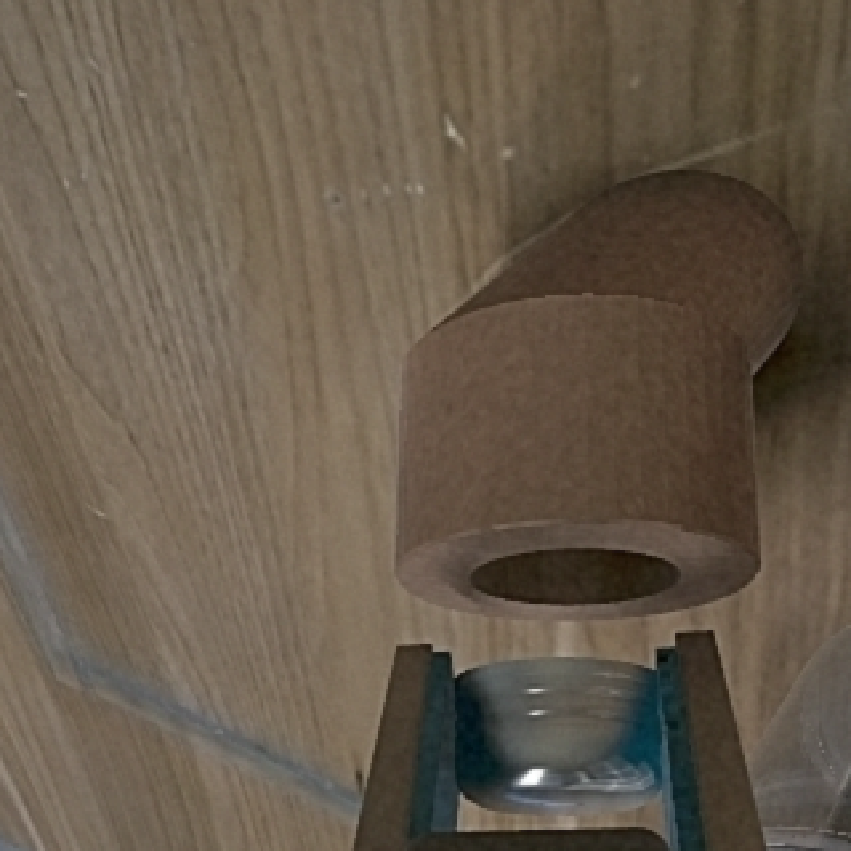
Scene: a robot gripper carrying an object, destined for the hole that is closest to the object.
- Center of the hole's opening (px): (574, 579)
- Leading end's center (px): (557, 682)
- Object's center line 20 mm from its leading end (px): (559, 805)
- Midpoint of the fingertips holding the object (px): (555, 696)
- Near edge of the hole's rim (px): (574, 548)
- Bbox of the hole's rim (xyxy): [469, 548, 681, 605]
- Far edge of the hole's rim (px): (573, 605)
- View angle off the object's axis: 77.2°
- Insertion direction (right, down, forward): [0.02, -0.97, 0.22]
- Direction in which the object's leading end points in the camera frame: [0.01, -0.97, 0.26]
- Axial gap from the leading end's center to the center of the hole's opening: 18.3 mm
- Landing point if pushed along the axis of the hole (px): (556, 573)

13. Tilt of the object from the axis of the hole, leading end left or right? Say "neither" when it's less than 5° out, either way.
neither

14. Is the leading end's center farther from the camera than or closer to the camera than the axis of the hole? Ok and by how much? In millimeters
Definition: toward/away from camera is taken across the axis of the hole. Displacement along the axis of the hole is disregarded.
Closer, 3.6 mm

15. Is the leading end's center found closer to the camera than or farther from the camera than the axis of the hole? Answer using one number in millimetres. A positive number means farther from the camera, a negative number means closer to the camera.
-3.6

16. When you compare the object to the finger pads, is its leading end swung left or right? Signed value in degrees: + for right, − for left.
1.1
